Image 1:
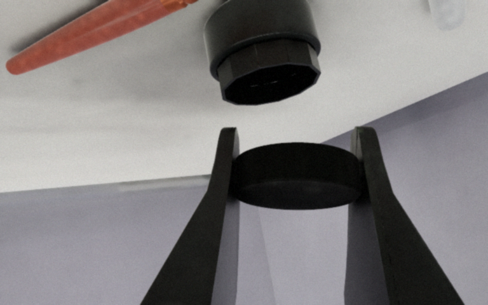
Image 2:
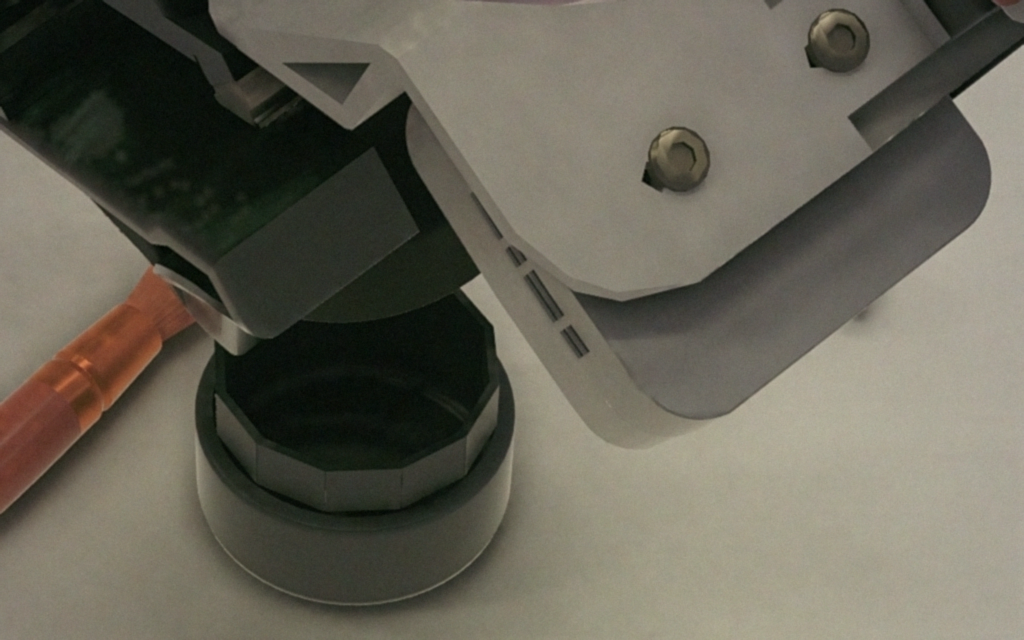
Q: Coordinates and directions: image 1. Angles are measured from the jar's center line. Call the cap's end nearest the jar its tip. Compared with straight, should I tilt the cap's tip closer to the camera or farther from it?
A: Closer to the camera.
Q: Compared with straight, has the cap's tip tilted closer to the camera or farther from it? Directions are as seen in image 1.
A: Farther from the camera.
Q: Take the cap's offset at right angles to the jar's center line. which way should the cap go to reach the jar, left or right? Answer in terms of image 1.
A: left
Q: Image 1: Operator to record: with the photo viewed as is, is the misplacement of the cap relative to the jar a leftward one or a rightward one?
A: Rightward
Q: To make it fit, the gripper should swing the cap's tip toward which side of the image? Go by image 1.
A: Left
